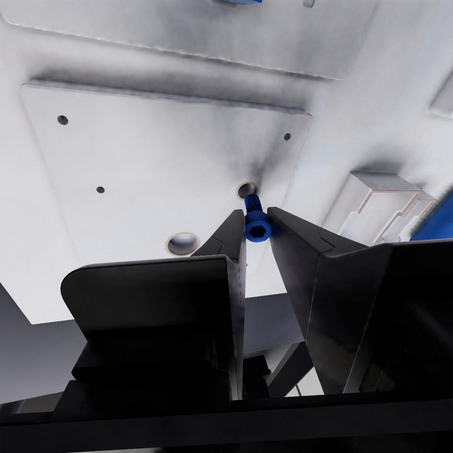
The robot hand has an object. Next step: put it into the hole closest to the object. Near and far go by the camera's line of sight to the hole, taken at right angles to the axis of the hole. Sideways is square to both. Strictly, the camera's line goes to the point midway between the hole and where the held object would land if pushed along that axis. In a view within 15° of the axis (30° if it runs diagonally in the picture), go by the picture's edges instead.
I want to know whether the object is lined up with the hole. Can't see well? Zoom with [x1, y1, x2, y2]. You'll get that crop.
[200, 170, 300, 270]
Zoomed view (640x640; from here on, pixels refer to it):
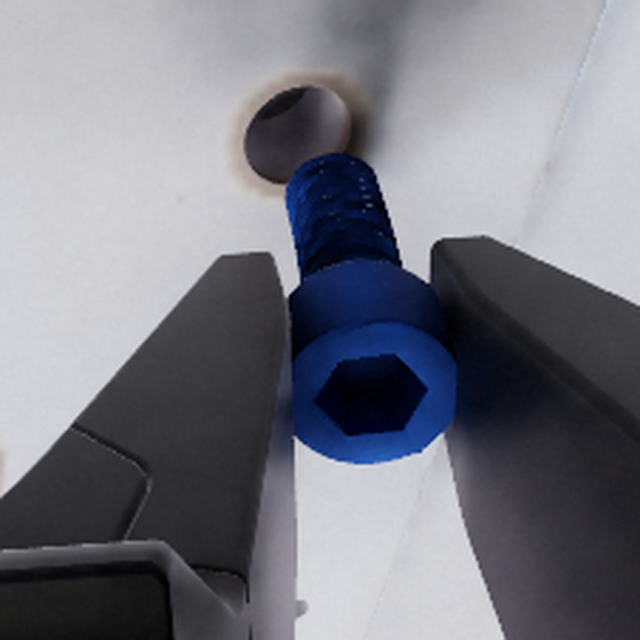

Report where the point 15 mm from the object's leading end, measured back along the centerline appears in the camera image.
(351, 290)

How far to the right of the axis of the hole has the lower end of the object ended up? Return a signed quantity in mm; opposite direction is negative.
0.4

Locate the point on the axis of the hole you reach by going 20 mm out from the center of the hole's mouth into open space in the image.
(377, 287)

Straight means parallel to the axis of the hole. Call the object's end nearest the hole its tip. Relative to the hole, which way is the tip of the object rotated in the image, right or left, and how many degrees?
Right, 8 degrees

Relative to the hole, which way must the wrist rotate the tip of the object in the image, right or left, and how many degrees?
Left, 8 degrees

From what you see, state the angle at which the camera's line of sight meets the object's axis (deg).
30

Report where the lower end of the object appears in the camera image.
(331, 192)

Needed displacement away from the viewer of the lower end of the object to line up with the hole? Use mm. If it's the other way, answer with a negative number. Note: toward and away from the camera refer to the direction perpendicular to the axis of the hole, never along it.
-5.1

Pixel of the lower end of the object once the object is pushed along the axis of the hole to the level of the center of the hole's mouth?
(324, 177)

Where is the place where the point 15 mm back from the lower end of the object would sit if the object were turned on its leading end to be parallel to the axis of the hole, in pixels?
(392, 304)

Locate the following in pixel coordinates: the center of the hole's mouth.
(297, 137)

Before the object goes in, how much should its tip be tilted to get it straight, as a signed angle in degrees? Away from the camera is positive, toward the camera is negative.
-11°

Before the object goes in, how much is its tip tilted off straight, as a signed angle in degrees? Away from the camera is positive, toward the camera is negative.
+11°

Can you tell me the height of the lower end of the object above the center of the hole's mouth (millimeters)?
2.2
